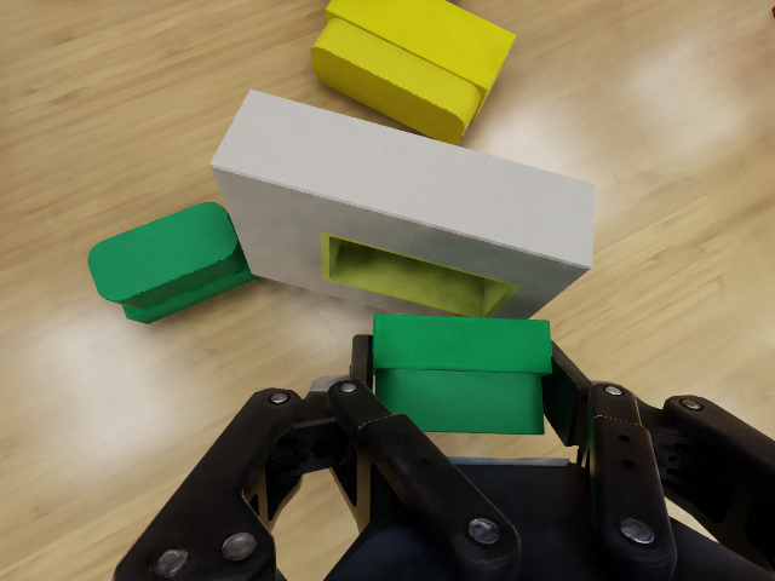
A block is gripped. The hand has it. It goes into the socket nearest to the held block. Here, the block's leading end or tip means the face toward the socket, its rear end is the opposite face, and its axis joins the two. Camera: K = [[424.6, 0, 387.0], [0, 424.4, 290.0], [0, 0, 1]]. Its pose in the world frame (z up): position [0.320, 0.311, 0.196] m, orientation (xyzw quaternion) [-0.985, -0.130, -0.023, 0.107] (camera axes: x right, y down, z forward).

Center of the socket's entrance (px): (412, 281)
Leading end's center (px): (454, 325)
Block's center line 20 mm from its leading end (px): (455, 377)
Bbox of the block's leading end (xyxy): [373, 313, 550, 335]
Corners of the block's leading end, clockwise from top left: (373, 313), (550, 319), (520, 335), (373, 330)
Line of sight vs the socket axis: 63 deg
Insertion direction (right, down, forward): [0.23, -0.88, 0.42]
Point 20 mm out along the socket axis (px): (401, 328)
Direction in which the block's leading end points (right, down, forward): [0.03, -0.96, 0.28]
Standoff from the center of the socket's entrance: 11 mm
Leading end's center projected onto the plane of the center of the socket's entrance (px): (459, 299)
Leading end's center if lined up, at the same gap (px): (406, 308)
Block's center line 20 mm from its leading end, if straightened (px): (445, 374)
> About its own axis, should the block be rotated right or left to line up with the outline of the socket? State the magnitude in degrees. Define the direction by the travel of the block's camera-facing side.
4 deg right
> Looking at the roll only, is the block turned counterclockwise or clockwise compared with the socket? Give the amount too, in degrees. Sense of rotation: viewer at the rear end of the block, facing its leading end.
4 deg counterclockwise
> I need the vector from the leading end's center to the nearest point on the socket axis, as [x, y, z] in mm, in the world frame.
[-20.1, 0.9, 3.9]
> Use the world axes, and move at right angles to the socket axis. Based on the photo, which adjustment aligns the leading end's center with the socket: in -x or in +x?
-x
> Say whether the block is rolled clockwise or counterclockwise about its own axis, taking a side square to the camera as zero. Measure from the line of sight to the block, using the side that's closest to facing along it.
Clockwise
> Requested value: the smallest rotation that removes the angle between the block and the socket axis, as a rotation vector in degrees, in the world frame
[-8, -3, -12]
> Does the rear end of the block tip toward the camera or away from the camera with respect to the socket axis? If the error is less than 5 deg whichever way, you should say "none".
Away
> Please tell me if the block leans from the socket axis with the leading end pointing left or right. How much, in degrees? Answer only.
11 deg left
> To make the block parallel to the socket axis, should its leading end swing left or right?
Right
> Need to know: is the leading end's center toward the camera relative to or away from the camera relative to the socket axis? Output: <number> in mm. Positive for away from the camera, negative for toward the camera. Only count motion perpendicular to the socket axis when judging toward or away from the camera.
7
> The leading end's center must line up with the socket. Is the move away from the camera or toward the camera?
Toward
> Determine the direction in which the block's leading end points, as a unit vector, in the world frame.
[-0.22, 0.97, -0.07]
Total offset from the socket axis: 20 mm
